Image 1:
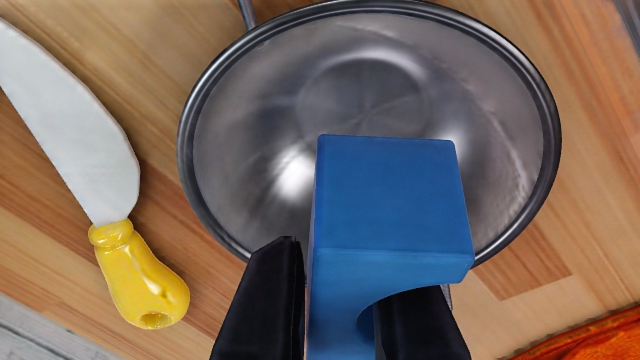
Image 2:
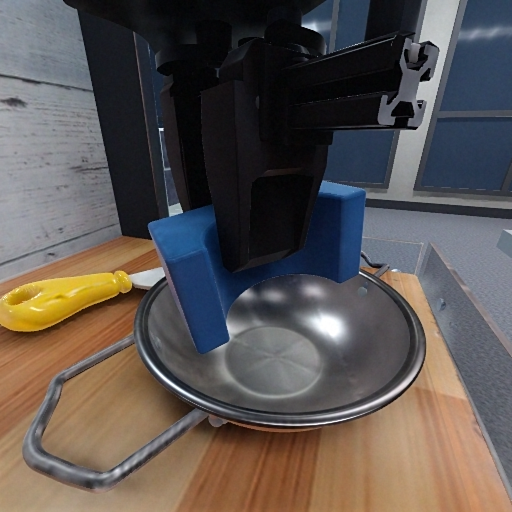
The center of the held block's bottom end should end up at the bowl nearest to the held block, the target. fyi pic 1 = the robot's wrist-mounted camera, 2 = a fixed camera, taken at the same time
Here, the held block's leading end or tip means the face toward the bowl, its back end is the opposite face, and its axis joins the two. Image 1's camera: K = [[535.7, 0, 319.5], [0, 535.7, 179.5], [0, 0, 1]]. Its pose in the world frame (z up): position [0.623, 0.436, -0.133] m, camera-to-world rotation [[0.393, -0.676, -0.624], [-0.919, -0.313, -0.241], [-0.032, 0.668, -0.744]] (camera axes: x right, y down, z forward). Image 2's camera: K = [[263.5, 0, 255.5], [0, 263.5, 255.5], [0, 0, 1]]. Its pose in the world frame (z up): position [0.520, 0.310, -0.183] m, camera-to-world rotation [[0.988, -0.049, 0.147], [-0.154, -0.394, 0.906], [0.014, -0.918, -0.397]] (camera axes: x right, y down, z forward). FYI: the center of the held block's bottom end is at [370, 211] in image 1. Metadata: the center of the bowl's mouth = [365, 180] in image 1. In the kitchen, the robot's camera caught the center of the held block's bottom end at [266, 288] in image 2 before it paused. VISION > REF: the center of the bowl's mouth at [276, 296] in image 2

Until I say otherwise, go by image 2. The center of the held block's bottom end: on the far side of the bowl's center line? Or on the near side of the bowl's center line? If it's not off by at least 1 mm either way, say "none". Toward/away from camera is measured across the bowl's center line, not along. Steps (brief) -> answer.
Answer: Image 2: leading end at [266, 288], bowl at [276, 296]
Image 1: leading end at [370, 211], bowl at [365, 180]
Let g be the gap along the axis, d the offset away from image 2's camera, and s the offset to the right in image 2
s ≈ -3.6 mm
In image 2 it looks 2.8 mm out along the axis: 0.85 g + 0.53 d + 0.01 s = 2.8
In image 1 it looks 8.2 mm out along the axis: 0.67 g - 0.49 d - 0.56 s = 8.2
Solving: g = 6.0 mm, d = -4.3 mm
So: near side
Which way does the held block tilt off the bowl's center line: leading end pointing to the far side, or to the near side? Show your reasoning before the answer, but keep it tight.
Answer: Leading end at [266, 288]
10 mm back along its center line: [263, 263]
If it were straight, that would be at [267, 262]
The difference has a component of 1.5 px to the near side
At about 1.27 px/mm, that's 1.5 / 1.27 = 1.2 mm
Its back end leans asin(1.2 / 10) = 7° that way, so its leading end points to the far side
So: far side
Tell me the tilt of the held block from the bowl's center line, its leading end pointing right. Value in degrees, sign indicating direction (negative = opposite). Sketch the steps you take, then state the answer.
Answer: Leading end at [266, 288]
10 mm back along its center line: [263, 263]
If it were straight, that would be at [267, 262]
The difference has a component of 4.2 px left
At about 3.0 px/mm, that's 4.2 / 3.0 = 1.4 mm
Its back end leans asin(1.4 / 10) = 8° that way, so its leading end points right
So: 8
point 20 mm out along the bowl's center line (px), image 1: [368, 238]
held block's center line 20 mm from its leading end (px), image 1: [373, 282]
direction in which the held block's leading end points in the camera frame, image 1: [0.02, -0.79, 0.61]
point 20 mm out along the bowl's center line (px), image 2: [279, 247]
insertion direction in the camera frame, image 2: [-0.01, 0.92, 0.40]
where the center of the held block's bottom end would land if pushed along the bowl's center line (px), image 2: [266, 302]
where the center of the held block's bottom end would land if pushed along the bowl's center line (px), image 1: [369, 195]
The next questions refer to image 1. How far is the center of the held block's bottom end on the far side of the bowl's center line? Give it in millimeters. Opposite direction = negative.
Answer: 5.6
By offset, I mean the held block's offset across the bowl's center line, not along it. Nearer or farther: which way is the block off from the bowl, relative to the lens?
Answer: Farther
